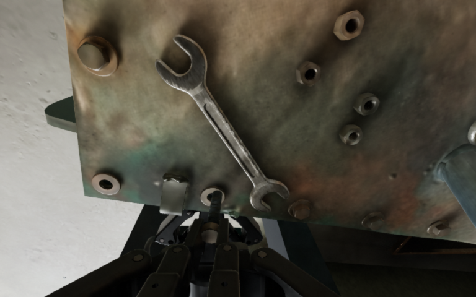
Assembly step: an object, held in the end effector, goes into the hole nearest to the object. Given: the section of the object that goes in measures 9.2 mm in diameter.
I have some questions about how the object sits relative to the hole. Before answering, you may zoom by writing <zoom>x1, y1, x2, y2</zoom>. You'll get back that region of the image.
<zoom>170, 140, 270, 240</zoom>
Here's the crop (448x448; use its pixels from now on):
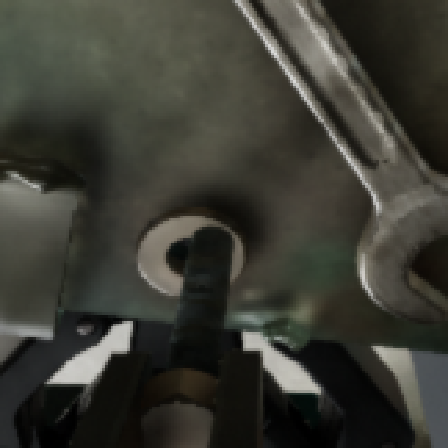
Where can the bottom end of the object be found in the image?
[213, 240]
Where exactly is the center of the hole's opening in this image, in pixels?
[192, 257]
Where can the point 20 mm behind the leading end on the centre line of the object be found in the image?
[201, 311]
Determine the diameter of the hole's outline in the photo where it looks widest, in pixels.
53
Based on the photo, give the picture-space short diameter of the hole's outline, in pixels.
41
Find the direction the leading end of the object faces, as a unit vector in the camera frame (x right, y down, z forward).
[0.02, -0.46, 0.89]
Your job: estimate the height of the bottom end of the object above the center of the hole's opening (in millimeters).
3
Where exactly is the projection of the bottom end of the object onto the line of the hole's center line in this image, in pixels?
[191, 266]
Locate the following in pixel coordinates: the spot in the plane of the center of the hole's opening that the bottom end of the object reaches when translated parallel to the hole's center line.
[213, 231]
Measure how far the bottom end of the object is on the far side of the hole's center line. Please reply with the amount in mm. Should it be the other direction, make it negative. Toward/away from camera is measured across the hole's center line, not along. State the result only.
-7
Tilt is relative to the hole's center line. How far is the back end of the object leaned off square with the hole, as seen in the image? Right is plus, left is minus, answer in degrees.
-5°
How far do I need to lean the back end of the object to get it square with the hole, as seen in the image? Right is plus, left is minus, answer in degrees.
5°
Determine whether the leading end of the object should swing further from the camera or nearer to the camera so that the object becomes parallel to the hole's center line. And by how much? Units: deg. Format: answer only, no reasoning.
0°
